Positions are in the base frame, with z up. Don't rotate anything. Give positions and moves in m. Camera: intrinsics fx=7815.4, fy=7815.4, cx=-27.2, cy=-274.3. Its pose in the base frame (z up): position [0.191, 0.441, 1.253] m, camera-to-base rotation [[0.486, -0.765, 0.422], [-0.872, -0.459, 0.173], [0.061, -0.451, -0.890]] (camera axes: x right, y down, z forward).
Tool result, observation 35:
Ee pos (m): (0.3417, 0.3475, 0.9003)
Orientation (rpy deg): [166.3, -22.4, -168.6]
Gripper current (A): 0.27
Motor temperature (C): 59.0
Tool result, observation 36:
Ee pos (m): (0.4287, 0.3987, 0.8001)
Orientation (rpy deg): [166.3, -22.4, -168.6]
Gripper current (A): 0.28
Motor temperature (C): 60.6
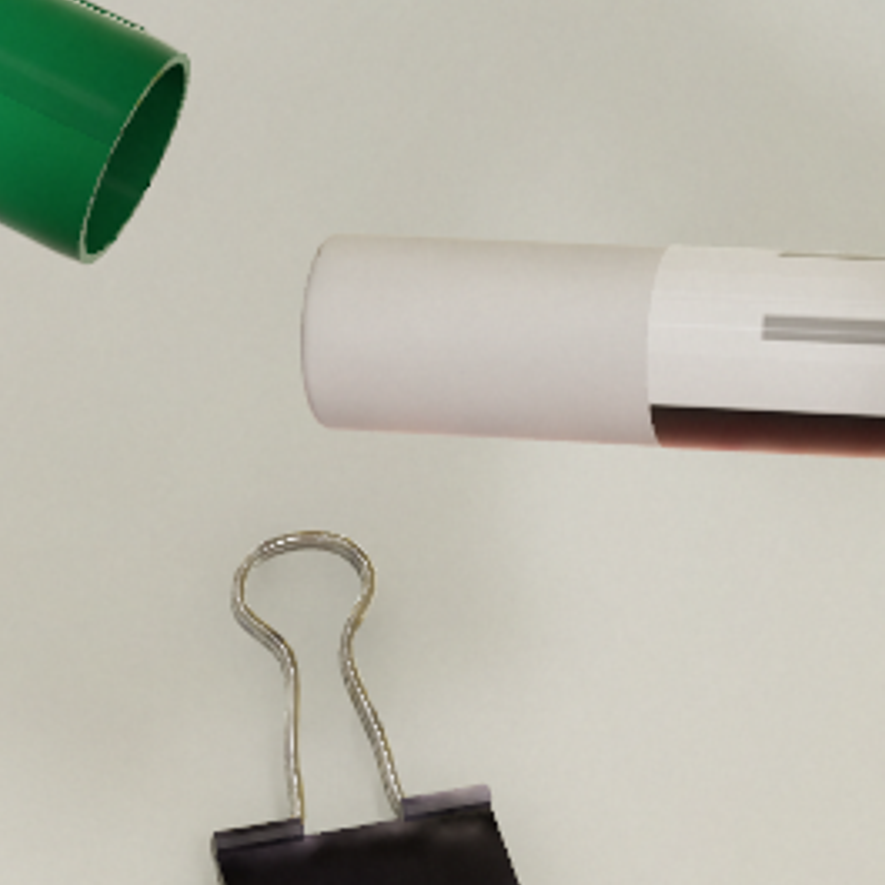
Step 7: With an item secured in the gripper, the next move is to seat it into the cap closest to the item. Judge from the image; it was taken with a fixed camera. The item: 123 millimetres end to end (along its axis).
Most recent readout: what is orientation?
[166.3, -22.4, -168.6]

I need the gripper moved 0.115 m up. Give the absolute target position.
(0.4287, 0.3987, 0.9151)

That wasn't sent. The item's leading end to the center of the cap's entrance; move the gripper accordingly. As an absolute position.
(0.4311, 0.4151, 0.8052)
